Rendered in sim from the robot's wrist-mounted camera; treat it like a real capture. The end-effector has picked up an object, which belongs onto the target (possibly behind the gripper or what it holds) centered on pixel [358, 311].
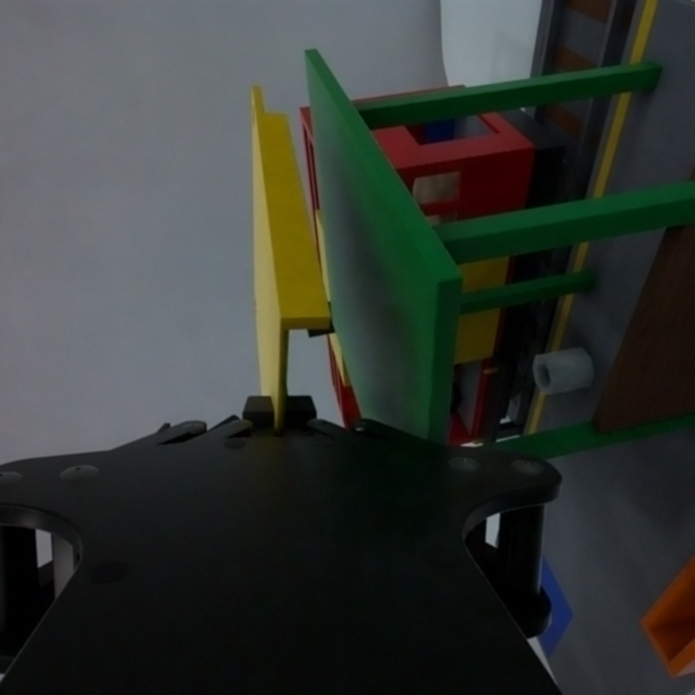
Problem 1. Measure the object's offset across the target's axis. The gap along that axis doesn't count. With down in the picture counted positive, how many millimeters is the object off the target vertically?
1.3 mm
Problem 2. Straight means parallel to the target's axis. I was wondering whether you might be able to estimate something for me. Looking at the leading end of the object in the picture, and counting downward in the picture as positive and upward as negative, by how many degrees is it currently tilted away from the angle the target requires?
+9°
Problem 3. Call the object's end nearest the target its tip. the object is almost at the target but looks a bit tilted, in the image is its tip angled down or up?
its tip is angled down.
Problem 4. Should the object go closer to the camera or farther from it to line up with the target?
Farther
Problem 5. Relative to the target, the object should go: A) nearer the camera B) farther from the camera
B
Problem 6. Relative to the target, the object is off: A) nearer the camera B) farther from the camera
A
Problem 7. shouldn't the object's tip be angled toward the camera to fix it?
yes
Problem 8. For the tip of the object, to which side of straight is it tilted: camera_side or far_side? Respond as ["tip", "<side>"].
["tip", "far_side"]
